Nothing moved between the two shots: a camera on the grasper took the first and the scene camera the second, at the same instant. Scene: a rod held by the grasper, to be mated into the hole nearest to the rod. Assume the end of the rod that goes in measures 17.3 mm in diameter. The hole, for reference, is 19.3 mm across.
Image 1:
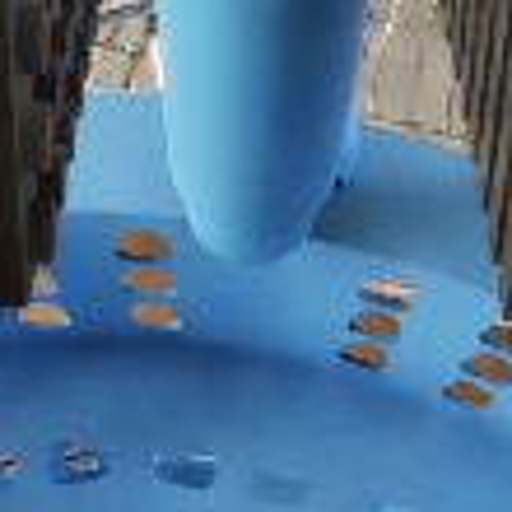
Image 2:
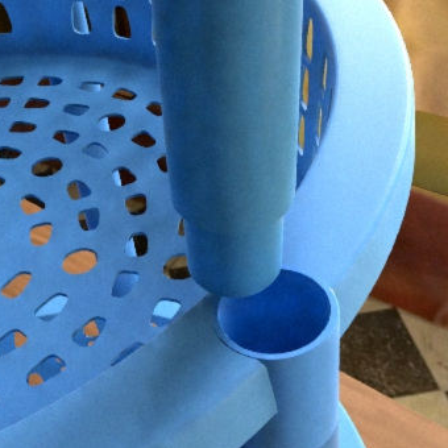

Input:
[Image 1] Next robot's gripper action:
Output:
Swing the rod's tail end 5 deg toward the viewer, pivoting on its lower end. Move the rod 4.5 mm to the right and 10.1 mm away from the viewer. Then guide it straight in.

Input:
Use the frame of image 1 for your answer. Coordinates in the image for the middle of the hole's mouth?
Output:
(286, 144)

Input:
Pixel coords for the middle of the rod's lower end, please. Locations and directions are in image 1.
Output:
(251, 207)

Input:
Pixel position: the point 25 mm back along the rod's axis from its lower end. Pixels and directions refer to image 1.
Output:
(255, 134)

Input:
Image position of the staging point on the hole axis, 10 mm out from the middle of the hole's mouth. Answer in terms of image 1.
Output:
(287, 121)

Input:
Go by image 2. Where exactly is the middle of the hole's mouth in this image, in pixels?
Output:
(273, 309)

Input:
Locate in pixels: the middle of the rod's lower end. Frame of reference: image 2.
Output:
(234, 262)

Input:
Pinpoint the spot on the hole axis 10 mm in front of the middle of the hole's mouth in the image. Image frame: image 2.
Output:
(270, 268)

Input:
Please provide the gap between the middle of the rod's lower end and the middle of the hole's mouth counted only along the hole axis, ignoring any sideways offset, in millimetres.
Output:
3.2 mm

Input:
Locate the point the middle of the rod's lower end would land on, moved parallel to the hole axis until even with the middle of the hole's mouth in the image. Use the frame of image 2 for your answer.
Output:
(236, 275)

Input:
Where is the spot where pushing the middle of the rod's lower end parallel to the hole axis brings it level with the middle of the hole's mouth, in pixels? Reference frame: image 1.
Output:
(251, 213)
